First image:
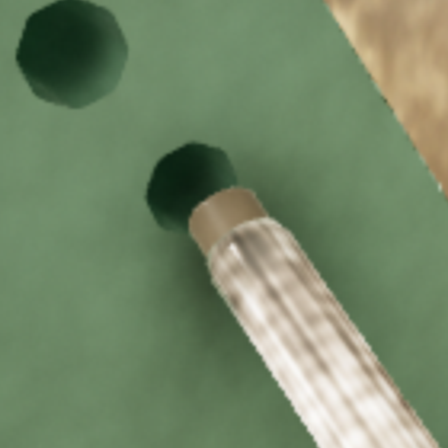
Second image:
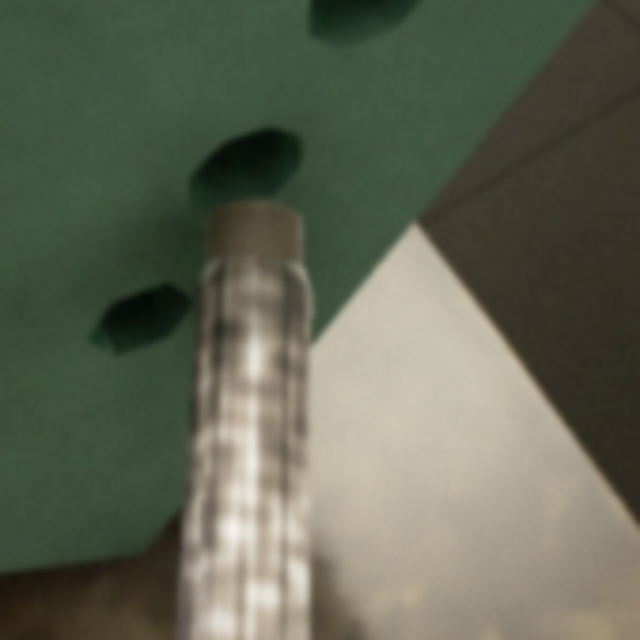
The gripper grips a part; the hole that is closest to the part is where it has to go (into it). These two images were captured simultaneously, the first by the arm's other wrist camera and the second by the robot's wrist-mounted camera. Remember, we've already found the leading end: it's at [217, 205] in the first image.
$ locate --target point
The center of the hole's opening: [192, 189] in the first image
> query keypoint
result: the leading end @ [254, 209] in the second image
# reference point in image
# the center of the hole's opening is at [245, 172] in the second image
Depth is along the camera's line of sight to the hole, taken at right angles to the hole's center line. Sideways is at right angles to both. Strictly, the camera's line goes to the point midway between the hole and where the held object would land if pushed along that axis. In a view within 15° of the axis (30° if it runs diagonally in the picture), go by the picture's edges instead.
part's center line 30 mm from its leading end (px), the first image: [354, 410]
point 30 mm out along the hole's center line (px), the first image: [337, 296]
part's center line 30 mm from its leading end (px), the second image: [245, 549]
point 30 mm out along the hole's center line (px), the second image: [402, 450]
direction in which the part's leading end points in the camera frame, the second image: [0.05, -0.93, 0.36]
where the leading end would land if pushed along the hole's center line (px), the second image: [241, 185]
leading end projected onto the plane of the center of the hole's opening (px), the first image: [204, 196]
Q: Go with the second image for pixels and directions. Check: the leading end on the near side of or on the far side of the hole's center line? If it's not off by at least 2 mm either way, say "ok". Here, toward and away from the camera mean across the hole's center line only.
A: ok
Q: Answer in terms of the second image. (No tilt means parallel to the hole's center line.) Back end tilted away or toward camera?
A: away
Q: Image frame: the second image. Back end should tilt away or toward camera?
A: toward
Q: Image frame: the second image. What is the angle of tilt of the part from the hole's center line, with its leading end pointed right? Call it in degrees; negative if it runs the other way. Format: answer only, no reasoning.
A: +28
